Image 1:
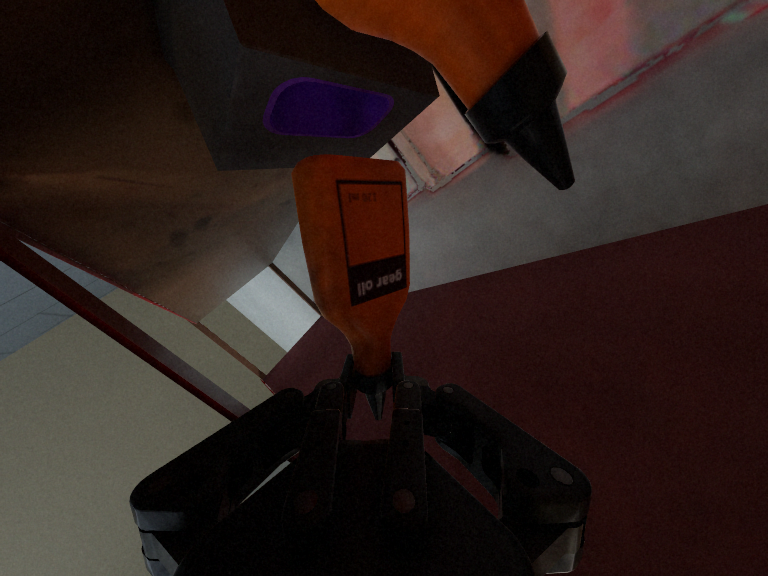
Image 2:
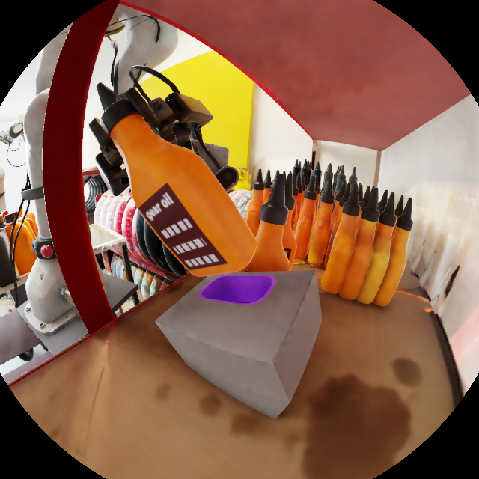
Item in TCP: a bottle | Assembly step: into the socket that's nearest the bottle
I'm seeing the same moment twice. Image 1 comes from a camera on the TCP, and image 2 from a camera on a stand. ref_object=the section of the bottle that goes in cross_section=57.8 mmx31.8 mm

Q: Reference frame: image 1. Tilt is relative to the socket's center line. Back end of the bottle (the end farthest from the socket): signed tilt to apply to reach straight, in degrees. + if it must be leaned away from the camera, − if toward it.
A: -8°

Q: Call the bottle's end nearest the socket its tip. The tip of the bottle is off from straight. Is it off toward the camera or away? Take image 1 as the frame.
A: toward

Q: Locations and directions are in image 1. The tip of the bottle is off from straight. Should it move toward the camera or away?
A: away

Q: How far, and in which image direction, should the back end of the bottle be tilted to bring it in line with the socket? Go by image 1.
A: 14° to the right

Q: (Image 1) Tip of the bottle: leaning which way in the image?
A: Right

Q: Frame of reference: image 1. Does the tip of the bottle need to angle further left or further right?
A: Further left
